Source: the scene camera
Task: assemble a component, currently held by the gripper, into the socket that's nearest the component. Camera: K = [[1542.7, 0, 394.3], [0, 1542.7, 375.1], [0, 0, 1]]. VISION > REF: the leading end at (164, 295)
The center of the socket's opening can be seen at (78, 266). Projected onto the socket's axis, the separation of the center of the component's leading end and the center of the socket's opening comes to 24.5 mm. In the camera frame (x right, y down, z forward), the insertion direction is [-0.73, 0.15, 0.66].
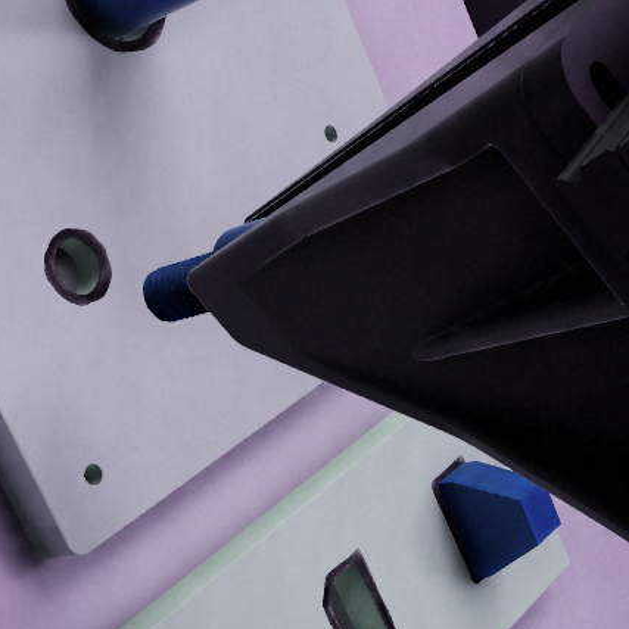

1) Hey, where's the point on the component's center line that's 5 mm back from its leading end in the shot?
(187, 288)

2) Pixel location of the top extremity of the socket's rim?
(69, 238)

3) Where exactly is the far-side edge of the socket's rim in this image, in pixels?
(100, 260)

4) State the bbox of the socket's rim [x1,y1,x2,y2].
[54, 238, 102, 294]

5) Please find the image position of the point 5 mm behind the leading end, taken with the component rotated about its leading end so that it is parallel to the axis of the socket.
(187, 289)

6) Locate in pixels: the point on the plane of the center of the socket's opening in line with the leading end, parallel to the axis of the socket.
(64, 323)

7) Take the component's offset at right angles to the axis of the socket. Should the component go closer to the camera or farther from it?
Farther
